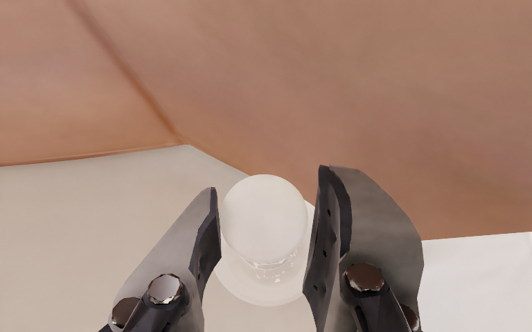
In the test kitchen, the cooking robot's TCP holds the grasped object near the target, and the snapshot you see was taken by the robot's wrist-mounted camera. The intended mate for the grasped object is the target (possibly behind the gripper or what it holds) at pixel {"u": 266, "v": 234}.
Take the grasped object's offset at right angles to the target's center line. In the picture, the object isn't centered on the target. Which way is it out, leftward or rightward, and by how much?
Leftward, 1 mm
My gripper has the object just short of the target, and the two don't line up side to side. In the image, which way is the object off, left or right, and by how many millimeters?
Left, 1 mm
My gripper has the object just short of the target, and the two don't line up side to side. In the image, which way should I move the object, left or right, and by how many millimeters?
Right, 1 mm
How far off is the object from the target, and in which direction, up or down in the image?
4 mm up
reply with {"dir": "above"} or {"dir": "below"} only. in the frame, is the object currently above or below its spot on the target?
{"dir": "above"}
